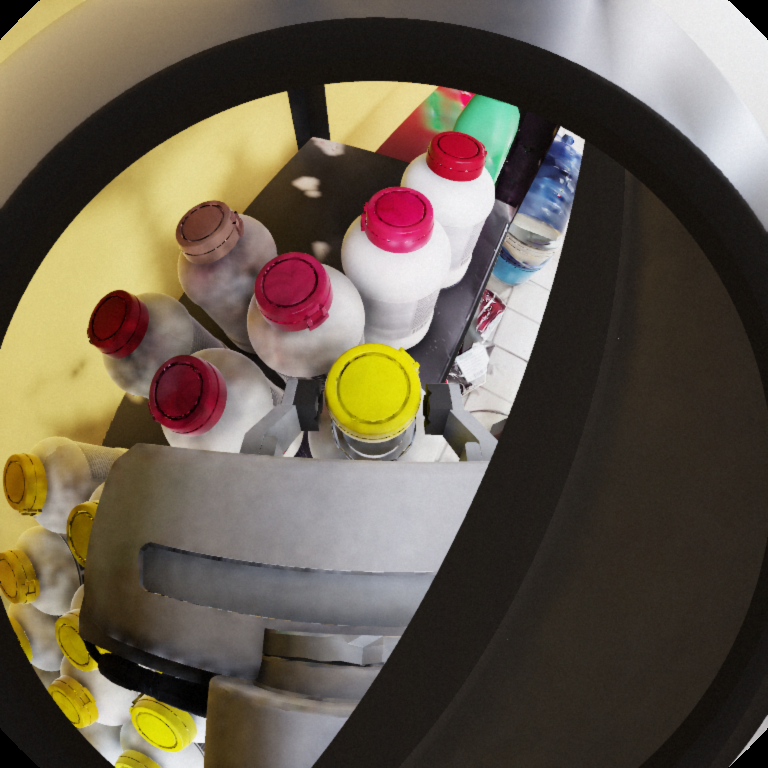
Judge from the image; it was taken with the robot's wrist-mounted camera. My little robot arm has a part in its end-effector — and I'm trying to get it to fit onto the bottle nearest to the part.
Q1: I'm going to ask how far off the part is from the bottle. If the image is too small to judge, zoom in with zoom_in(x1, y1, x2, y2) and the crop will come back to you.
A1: zoom_in(300, 290, 510, 500)
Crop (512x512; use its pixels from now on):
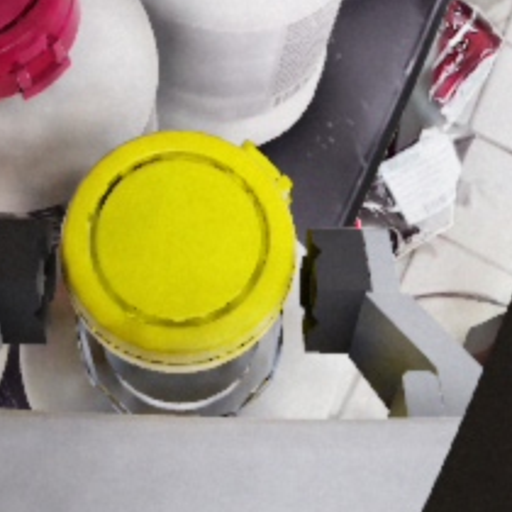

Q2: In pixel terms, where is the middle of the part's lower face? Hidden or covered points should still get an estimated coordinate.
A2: (182, 254)

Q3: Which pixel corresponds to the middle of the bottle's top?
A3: (180, 322)

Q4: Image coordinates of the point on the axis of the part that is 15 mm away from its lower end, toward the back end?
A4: (182, 236)

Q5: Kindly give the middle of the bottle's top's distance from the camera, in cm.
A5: 16.6 cm

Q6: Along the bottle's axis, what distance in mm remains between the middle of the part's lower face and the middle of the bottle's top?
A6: Hard to tell when looking along the axis: about 0 to 9 mm. A look from the side would settle it.

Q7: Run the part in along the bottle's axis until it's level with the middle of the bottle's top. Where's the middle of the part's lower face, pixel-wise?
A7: (182, 256)

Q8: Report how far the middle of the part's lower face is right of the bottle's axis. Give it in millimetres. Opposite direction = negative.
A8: 0.3

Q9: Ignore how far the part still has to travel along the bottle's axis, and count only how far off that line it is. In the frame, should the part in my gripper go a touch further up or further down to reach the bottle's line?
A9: down

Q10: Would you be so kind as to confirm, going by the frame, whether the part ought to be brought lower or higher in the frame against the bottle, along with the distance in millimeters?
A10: Lower, 13.0 mm

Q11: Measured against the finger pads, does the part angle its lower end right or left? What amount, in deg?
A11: 0°
